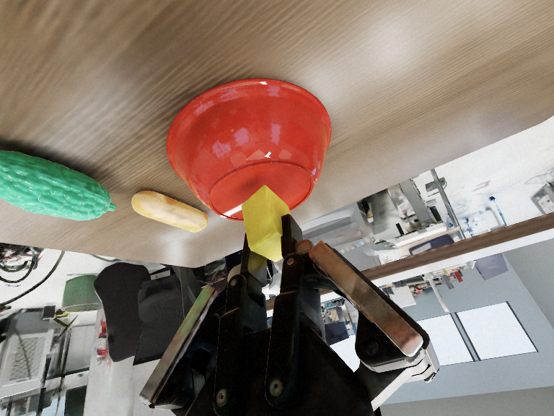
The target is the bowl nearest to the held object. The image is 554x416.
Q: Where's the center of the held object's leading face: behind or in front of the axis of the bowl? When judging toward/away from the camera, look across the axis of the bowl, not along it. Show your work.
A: Leading end at [265, 205], bowl at [262, 195]
Gap along the axis ≈ 21.9 mm
Pushed straight on, it lands at [260, 182]
Its miss has a component of 13.0 px toward the viewer
Scale that way ≈ 0.61 px/mm
Offset = 13.0 / 0.61 = 21.3 mm
Answer: in front
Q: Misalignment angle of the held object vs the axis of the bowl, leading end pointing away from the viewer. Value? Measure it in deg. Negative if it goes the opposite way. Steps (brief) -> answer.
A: Leading end at [265, 205]
30 mm back along its center line: [273, 239]
If it were straight, that would be at [273, 240]
The difference has a component of 1.0 px toward the viewer
At about 0.47 px/mm, that's 1.0 / 0.47 = 2.1 mm
Its tail end leans asin(2.1 / 30) = 4° that way, so its leading end points away from the viewer
Answer: 4
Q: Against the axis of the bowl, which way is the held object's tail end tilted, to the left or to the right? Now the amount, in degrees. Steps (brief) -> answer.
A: Leading end at [265, 205]
30 mm back along its center line: [273, 239]
If it were straight, that would be at [273, 240]
The difference has a component of 0.4 px to the right
At about 1.37 px/mm, that's 0.4 / 1.37 = 0.3 mm
Its tail end leans asin(0.3 / 30) = 1° that way, so its leading end points to the left
Answer: right, 1 degree
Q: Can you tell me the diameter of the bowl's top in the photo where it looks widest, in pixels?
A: 101 px
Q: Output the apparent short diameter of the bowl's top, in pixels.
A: 52 px
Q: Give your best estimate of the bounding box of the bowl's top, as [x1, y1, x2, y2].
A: [211, 163, 310, 218]
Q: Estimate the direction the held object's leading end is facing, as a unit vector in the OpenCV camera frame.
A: [-0.22, -0.83, 0.51]
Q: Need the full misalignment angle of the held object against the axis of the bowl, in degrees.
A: 4 degrees
